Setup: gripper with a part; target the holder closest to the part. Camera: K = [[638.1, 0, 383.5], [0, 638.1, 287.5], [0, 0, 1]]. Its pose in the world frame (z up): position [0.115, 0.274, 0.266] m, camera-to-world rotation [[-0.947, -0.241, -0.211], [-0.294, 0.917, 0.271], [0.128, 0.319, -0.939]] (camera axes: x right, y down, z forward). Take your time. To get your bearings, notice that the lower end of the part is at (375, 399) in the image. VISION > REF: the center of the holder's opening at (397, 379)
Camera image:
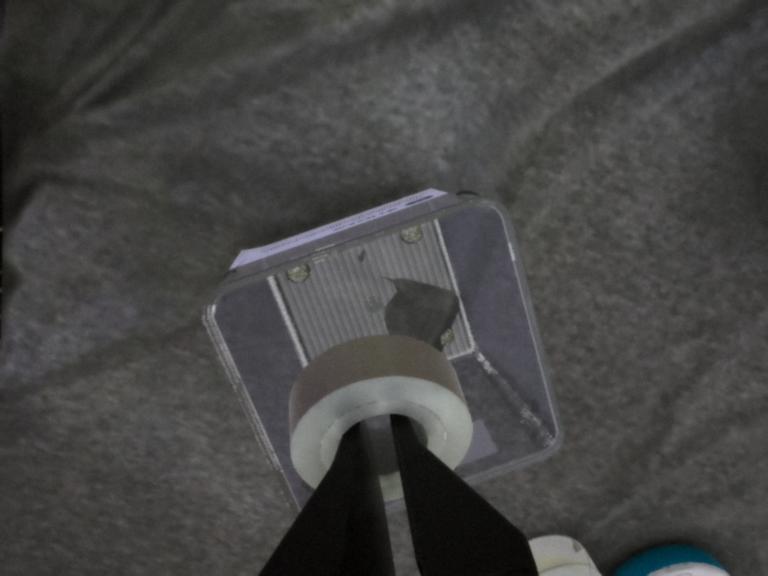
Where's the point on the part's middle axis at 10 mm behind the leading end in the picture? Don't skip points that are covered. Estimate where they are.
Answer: (379, 423)
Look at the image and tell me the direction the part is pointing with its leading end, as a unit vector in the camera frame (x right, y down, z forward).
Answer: [-0.14, -0.58, 0.80]
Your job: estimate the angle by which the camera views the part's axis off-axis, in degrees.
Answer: 46
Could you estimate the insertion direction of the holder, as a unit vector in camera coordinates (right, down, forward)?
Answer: [-0.13, -0.32, 0.94]
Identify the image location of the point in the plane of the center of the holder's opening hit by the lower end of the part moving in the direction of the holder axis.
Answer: (371, 383)
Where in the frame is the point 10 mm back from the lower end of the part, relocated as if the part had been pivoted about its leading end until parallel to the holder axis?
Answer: (378, 415)
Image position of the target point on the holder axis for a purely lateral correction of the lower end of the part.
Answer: (402, 395)
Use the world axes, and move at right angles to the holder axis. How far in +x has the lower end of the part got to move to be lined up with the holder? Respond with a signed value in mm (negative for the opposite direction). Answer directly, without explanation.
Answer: -8
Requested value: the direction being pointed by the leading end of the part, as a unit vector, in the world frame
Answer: [0.10, -0.27, -0.96]
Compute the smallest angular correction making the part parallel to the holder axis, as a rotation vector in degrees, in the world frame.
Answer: [16, 6, 0]
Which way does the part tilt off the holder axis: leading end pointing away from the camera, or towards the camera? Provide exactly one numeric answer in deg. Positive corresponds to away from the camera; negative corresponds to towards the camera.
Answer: -17
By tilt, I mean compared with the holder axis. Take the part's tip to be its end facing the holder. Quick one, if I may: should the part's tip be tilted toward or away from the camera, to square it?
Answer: Away
